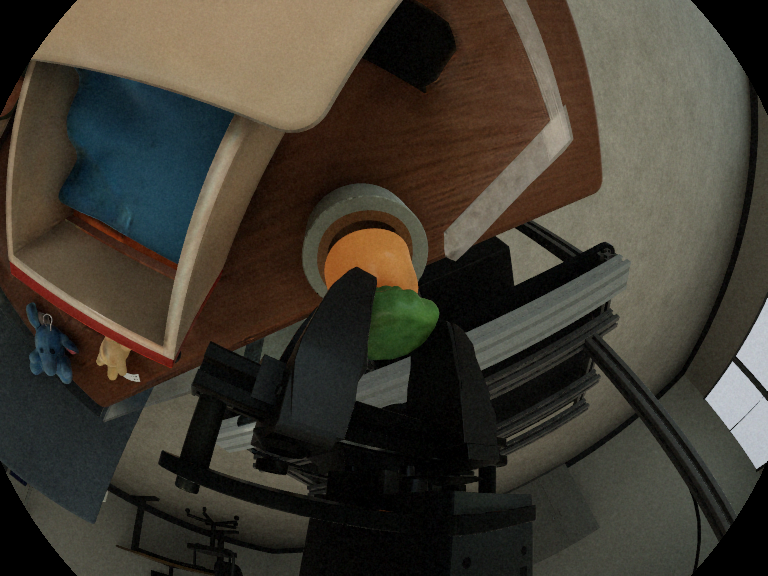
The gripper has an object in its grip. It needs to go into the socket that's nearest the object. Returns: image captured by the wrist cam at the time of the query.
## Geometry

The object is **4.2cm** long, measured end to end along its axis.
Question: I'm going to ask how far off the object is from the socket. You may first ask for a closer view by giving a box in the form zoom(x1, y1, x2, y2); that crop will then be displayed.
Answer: zoom(280, 190, 500, 410)
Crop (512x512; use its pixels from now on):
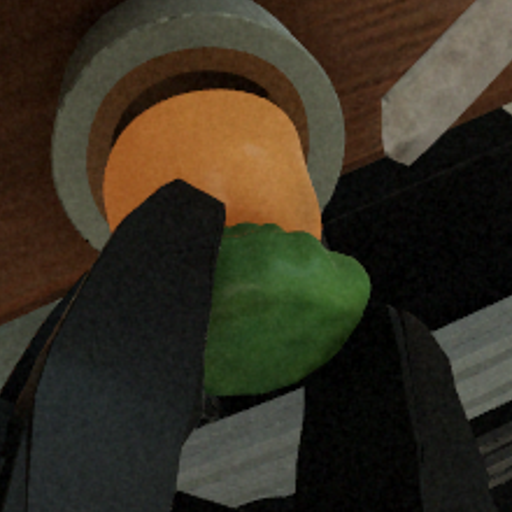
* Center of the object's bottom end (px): (205, 179)
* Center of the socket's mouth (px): (201, 160)
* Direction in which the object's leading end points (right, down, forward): [-0.23, -0.62, 0.75]
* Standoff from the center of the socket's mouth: 23.9 mm
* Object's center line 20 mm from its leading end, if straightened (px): (222, 235)
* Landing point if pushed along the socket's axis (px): (190, 129)

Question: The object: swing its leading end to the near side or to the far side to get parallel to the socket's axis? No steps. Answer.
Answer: Far side

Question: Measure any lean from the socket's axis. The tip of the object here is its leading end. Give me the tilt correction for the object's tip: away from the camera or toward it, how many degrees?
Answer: Away from the camera, 9°

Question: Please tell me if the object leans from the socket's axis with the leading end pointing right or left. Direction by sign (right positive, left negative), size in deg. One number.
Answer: -1

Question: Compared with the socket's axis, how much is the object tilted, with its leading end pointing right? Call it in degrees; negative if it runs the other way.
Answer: -1

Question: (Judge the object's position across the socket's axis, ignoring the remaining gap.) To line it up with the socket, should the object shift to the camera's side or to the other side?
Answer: the other side

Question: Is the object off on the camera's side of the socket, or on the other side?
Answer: the camera's side
